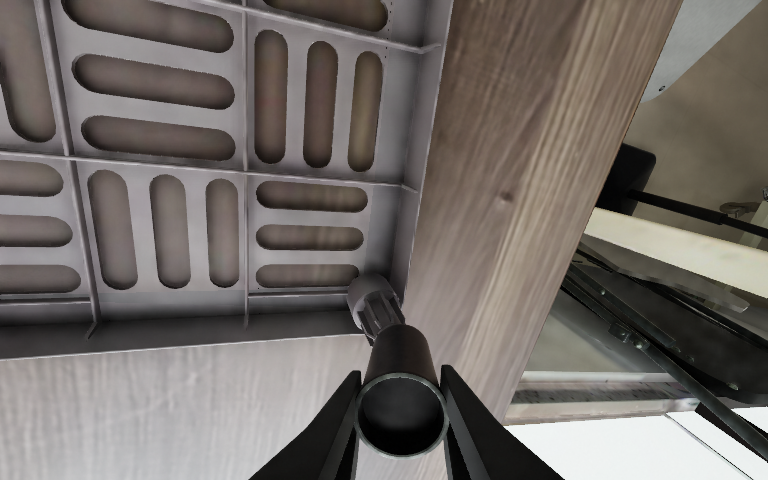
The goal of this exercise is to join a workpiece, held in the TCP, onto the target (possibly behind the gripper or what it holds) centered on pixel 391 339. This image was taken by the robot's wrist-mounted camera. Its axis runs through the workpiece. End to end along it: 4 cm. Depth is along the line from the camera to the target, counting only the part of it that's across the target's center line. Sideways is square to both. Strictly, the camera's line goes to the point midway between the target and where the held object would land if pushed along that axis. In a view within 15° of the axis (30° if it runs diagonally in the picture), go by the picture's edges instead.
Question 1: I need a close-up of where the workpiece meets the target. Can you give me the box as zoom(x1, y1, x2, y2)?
zoom(330, 280, 500, 450)
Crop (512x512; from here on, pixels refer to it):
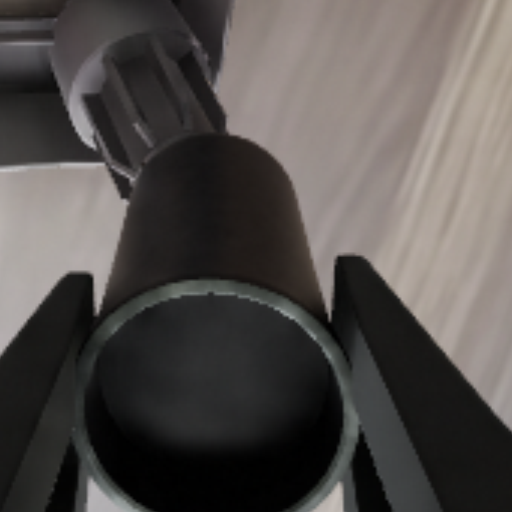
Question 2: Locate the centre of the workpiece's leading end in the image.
(213, 206)
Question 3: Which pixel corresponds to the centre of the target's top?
(184, 178)
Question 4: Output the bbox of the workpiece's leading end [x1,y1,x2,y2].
[130, 128, 296, 283]
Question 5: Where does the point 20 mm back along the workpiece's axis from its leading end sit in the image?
(213, 292)
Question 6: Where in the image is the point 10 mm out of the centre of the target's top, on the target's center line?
(209, 224)
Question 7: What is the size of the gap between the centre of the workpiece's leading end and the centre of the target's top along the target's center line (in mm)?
5.9
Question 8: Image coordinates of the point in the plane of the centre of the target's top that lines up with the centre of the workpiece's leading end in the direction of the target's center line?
(199, 180)
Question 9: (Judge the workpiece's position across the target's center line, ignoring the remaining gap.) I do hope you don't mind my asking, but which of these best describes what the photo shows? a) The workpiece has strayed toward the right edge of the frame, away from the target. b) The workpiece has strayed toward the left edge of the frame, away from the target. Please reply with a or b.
a
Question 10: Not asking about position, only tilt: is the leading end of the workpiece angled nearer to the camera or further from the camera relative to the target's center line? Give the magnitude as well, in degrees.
18.8° further
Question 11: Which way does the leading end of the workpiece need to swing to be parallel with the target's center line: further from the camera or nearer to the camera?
Nearer
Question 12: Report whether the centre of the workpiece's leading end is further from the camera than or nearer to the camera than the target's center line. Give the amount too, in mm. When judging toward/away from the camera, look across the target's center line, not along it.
1.6 mm further
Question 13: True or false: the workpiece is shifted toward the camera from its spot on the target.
False
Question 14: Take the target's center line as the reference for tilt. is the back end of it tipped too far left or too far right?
left
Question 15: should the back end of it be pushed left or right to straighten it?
right
